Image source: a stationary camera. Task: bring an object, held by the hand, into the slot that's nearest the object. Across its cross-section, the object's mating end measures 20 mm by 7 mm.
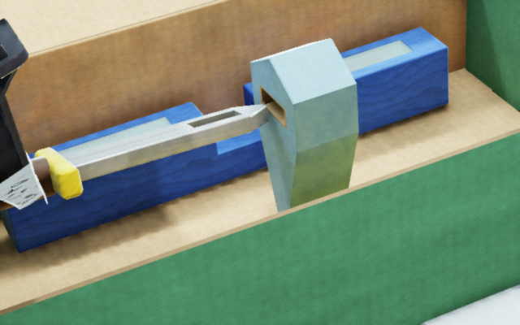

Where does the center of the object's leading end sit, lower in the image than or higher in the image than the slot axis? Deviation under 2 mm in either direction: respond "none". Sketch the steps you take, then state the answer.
Leading end at (266,112), slot at (273,106)
Gap along the axis ≈ 0.9 mm
Pushed straight in, it lands at (268,111)
Its miss has a component of 3.4 px toward the bottom of the picture
Scale that way ≈ 2.4 px/mm
Offset = 3.4 / 2.4 = 1.4 mm
Final answer: none
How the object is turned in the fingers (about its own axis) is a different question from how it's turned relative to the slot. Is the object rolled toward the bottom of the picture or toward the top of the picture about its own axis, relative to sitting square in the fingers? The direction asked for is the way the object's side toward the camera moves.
up
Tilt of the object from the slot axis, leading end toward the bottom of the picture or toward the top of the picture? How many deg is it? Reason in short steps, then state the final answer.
Leading end at (266,112)
50 mm back along its center line: (155,144)
If it were straight, that would be at (156,148)
The difference has a component of 4.1 px toward the top of the picture
At about 2.47 px/mm, that's 4.1 / 2.47 = 1.7 mm
Its back end leans asin(1.7 / 50) = 2° that way, so its leading end points toward the bottom of the picture
Final answer: down, 2°
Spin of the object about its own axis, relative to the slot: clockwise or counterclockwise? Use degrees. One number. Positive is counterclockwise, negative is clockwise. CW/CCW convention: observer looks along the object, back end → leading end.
17
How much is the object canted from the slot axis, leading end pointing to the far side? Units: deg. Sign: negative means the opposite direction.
1
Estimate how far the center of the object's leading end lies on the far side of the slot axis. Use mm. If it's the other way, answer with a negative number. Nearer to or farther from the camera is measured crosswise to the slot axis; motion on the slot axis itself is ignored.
6.9
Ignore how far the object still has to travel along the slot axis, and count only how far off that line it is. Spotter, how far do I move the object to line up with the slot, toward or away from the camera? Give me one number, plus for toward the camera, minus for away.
+6.9 mm
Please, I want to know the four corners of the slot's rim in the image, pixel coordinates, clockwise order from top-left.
(261,87), (284,109), (285,126), (262,103)
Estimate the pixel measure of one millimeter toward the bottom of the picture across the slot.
2.4
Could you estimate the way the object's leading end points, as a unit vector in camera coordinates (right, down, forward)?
[0.90, -0.27, 0.33]
